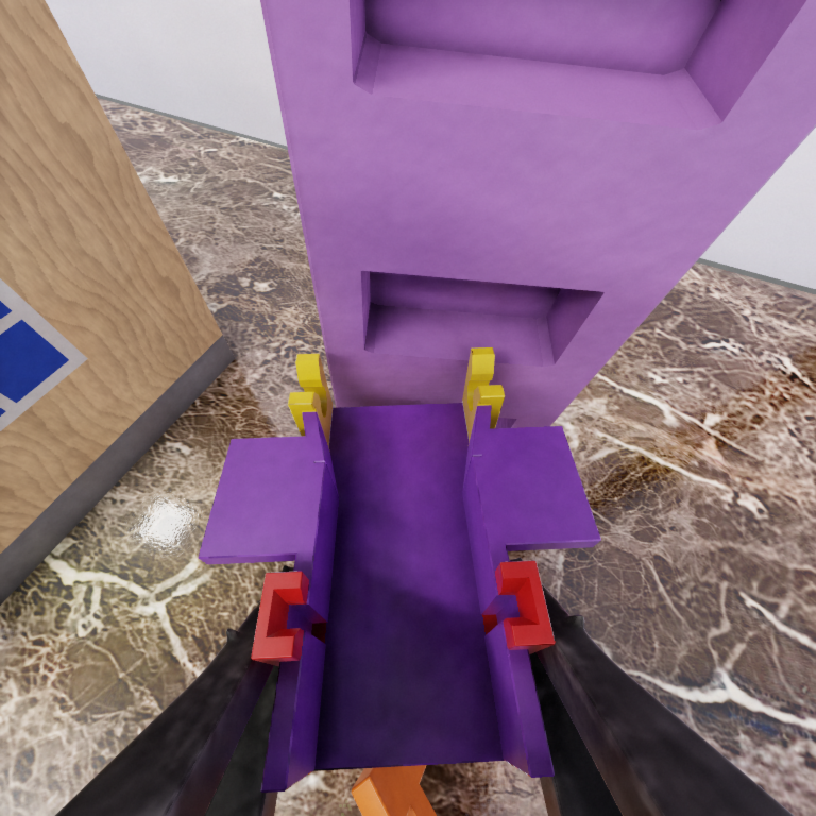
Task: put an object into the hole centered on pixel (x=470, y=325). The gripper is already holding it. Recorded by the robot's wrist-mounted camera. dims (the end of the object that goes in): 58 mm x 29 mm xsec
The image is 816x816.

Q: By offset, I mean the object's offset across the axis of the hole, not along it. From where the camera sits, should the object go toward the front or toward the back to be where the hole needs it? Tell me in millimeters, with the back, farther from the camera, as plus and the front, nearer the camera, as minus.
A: -18.4 mm

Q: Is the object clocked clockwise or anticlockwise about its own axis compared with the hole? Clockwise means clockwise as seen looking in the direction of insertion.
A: Anticlockwise

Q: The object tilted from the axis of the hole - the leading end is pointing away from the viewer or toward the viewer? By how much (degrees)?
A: 8° away
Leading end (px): x=396, y=382
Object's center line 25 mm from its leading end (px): x=399, y=448
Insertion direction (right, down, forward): [0.04, -0.87, 0.49]
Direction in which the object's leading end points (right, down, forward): [-0.04, -0.79, 0.61]
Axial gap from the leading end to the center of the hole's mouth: 7.9 mm
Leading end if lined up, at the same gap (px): x=471, y=347
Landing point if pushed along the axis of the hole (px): x=398, y=362
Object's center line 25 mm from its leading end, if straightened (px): x=392, y=453
